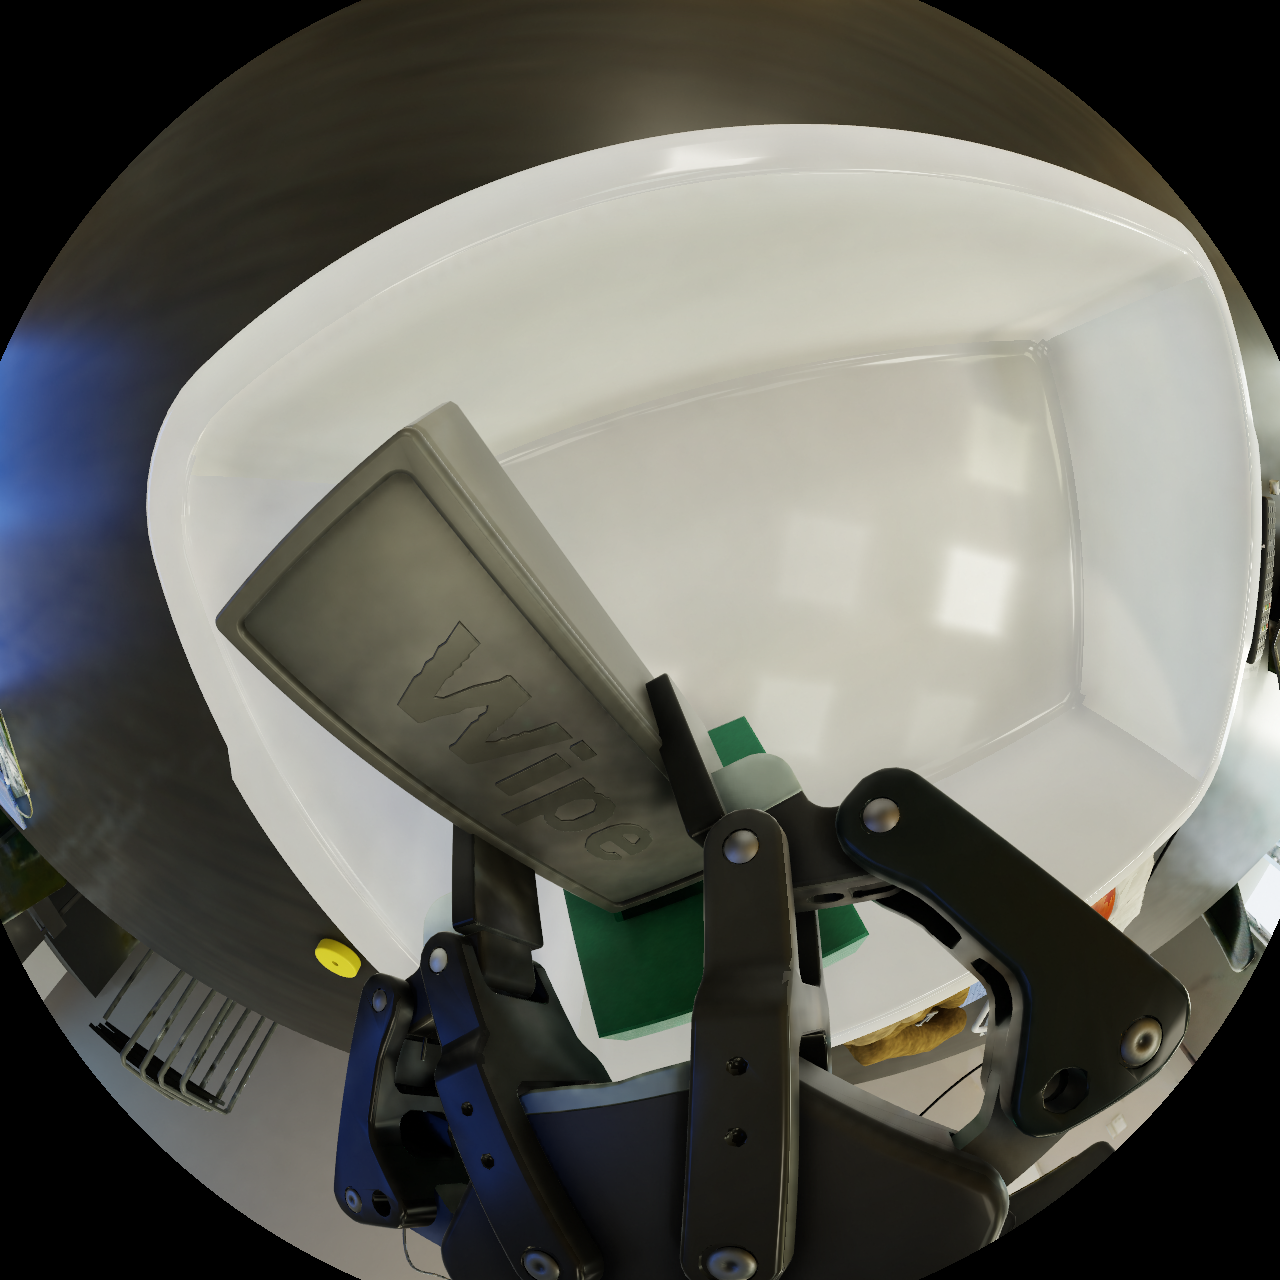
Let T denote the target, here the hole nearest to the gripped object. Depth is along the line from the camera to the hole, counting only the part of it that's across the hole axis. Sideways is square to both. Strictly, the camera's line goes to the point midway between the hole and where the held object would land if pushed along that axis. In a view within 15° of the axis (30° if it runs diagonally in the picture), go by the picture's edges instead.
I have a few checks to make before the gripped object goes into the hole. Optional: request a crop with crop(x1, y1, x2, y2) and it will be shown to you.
crop(150, 250, 900, 1000)
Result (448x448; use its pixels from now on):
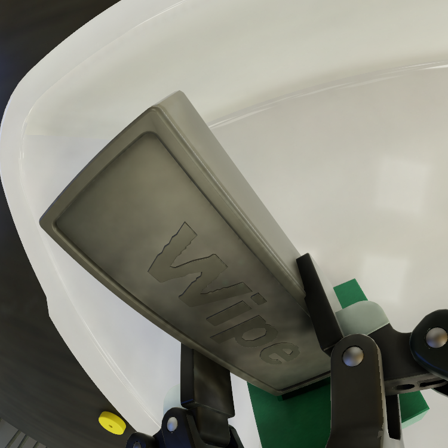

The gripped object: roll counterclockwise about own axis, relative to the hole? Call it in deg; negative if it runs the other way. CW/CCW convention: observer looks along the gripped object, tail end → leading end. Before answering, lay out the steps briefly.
Across its leading end, its midline runs from [272, 371] to [353, 336]
Matched to the hole, that would run from [272, 374] to [352, 334]
So it's rolled about 4° clockwise
=> -4

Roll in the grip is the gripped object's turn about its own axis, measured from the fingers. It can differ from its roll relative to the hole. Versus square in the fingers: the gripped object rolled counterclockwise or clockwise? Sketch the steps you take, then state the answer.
Across its leading end, its midline runs from [272, 371] to [353, 336]
Square in the fingers, that would run from [272, 373] to [353, 335]
So it's rolled about 2° clockwise
=> clockwise

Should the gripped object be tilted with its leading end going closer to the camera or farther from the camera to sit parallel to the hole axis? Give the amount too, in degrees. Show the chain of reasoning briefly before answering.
Leading end at [311, 356]
50 mm back along its center line: [255, 307]
If it were straight, that would be at [284, 301]
The difference has a component of 9.2 px farther from the camera
At about 2.08 px/mm, that's 9.2 / 2.08 = 4.4 mm
Its tail end leans asin(4.4 / 50) = 5° that way, so its leading end points closer to the camera
=> farther, 5°

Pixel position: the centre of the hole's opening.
[314, 359]

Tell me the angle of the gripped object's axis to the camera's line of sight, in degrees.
34°

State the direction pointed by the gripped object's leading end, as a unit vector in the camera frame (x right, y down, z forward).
[0.47, 0.67, 0.58]

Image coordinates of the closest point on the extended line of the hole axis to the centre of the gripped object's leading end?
[311, 355]

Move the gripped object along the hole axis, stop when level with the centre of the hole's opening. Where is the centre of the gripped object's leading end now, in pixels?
[313, 360]

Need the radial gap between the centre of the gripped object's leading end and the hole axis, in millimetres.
0.6 mm
